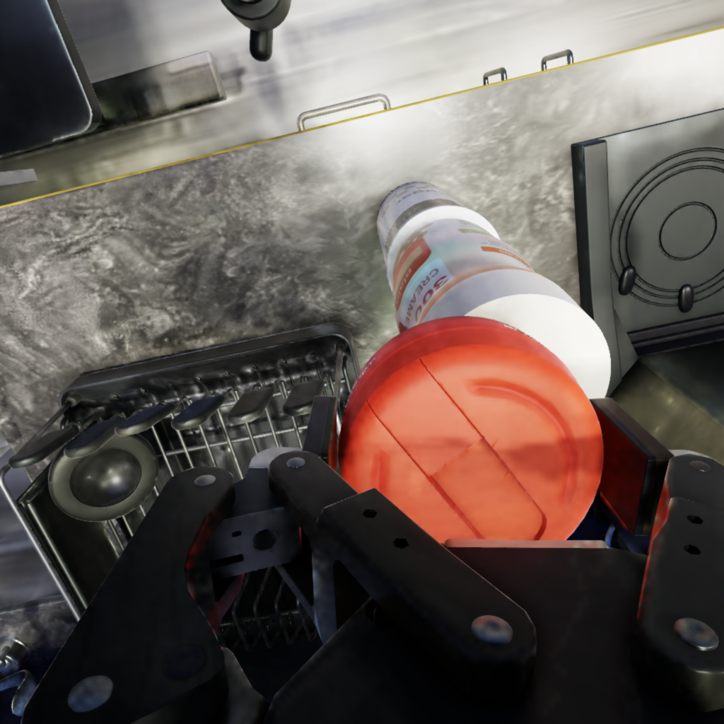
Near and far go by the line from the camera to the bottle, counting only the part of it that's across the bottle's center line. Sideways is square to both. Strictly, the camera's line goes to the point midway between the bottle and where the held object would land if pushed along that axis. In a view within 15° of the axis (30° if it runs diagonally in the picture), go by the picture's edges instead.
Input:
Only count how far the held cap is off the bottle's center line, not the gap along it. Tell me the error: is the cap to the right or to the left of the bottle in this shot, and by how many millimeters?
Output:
To the left, 24.2 millimeters

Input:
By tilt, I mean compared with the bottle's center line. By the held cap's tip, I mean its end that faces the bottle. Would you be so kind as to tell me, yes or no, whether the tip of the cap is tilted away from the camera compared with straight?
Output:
Yes
